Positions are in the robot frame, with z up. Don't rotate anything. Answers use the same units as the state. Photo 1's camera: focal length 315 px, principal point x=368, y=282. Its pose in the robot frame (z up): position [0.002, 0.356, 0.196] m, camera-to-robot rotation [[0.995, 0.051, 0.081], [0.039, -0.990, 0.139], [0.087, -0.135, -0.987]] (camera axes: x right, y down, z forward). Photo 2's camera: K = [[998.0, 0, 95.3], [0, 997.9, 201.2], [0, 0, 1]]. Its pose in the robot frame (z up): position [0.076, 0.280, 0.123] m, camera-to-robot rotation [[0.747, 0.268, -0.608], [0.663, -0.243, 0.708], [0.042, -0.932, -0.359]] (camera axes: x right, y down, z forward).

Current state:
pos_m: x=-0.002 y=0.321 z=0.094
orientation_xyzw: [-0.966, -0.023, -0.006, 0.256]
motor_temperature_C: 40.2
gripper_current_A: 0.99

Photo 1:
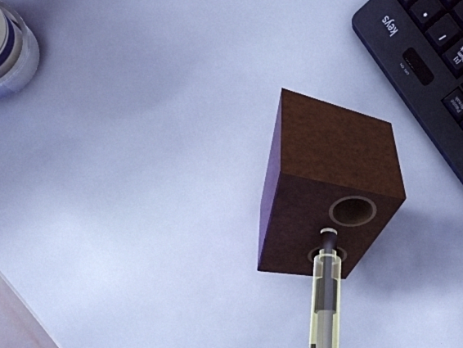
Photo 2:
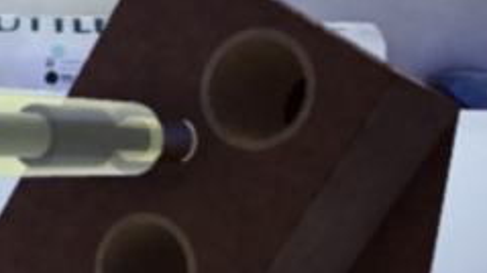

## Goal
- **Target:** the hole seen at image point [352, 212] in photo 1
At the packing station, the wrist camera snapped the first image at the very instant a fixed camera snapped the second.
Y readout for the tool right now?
0.321
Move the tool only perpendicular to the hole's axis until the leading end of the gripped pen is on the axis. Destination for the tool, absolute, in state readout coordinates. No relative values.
x=0.007 y=0.325 z=0.103
